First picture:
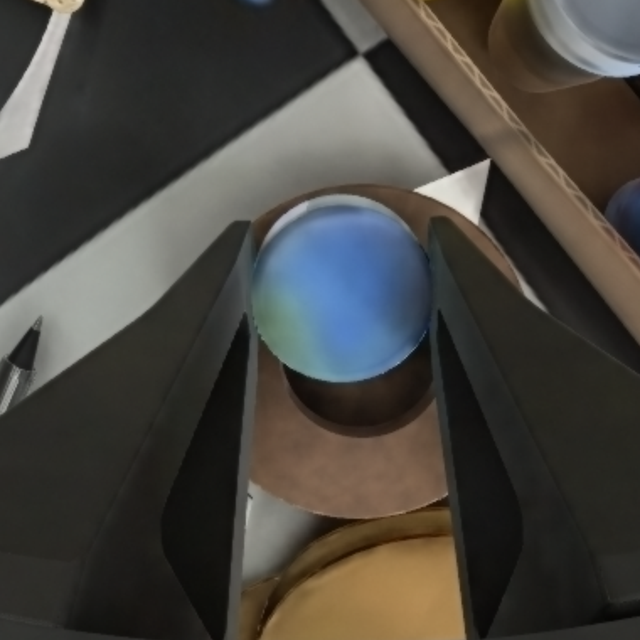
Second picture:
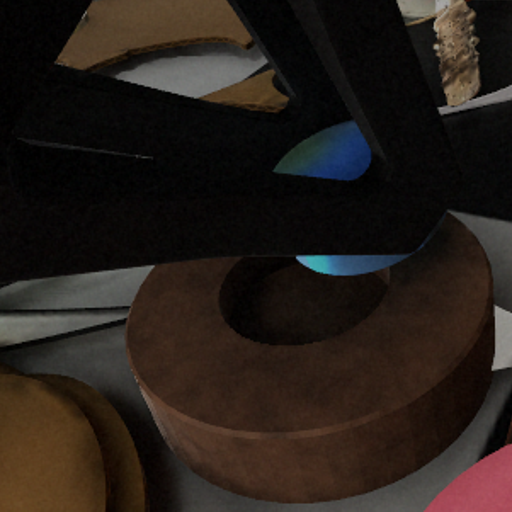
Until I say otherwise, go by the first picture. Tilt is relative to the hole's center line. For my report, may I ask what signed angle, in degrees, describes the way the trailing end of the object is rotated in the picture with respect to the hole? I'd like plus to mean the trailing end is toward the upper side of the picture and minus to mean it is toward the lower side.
-9°

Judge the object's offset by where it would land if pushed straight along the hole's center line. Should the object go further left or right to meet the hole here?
right

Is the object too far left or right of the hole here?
left

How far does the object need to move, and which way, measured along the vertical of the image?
14.7 mm toward the bottom

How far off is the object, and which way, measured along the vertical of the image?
14.7 mm toward the top

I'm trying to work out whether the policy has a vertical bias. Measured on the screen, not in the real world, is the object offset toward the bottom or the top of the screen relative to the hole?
Top
